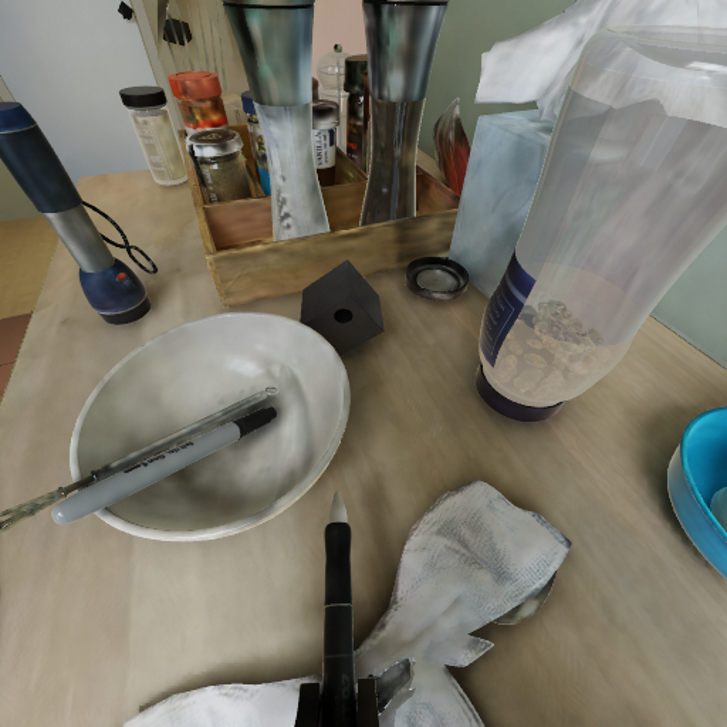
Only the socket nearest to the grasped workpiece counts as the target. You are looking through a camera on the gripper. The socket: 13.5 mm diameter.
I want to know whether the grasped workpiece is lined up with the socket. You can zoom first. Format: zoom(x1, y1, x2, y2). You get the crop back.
zoom(150, 280, 510, 640)
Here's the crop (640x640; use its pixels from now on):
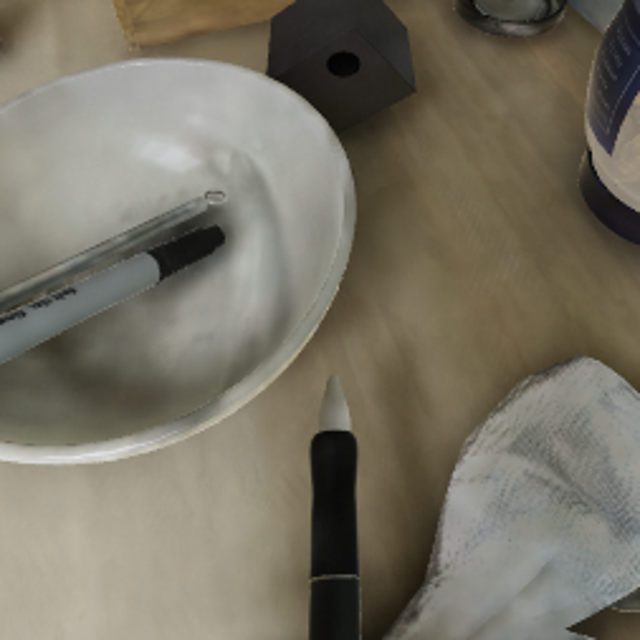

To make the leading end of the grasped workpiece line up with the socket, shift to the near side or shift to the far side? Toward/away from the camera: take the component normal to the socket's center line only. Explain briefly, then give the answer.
Leading end at [333, 377], socket at [343, 64]
Gap along the axis ≈ 125.4 mm
Pushed straight in, it lands at [329, 69]
Its miss has a component of 4.8 px to the far side
Scale that way ≈ 1.88 px/mm
Offset = 4.8 / 1.88 = 2.6 mm
Answer: near side

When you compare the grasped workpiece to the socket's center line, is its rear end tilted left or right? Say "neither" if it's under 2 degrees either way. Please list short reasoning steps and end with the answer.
Leading end at [333, 377]
50 mm back along its center line: [334, 606]
If it were straight, that would be at [336, 606]
The difference has a component of 1.6 px left
At about 4.64 px/mm, that's 1.6 / 4.64 = 0.3 mm
Its rear end leans asin(0.3 / 50) = 0° that way
Answer: neither

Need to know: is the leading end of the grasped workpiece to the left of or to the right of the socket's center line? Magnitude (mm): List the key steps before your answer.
Leading end at [333, 377], socket at [343, 64]
Gap along the axis ≈ 125.4 mm
Pushed straight in, it lands at [329, 69]
Its miss has a component of 14.2 px left
Scale that way ≈ 2.49 px/mm
Offset = 14.2 / 2.49 = 5.7 mm
Answer: left, 5.7 mm

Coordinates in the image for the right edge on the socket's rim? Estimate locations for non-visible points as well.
[360, 64]

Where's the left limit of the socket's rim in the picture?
[326, 64]

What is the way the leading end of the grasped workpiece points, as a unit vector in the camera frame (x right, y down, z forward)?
[-0.05, -0.75, 0.66]

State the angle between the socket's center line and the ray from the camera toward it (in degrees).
41 degrees

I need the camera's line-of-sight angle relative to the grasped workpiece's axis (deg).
69 degrees
